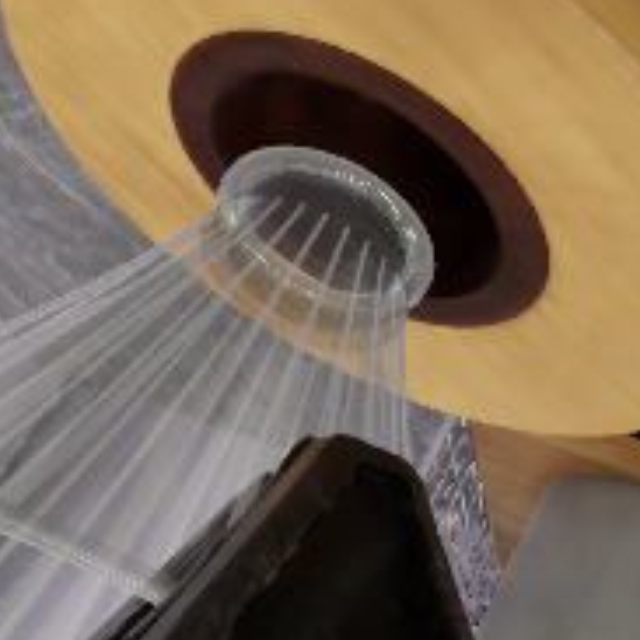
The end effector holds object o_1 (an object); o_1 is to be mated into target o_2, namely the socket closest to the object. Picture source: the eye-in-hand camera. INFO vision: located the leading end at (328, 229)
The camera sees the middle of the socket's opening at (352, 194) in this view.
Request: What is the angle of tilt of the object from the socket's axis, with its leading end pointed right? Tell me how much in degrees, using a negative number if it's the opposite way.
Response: -3.3
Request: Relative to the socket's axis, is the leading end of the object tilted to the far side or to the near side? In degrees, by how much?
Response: far side, 9.5°
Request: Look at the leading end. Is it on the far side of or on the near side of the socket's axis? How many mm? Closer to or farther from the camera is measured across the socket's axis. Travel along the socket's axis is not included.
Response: far side, 4 mm
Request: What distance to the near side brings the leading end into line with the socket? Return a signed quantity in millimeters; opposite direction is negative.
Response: +4
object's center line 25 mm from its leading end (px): (258, 359)
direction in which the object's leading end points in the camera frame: [0.36, -0.76, 0.54]
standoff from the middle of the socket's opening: 5 mm
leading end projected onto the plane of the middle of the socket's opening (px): (344, 203)
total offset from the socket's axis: 4 mm
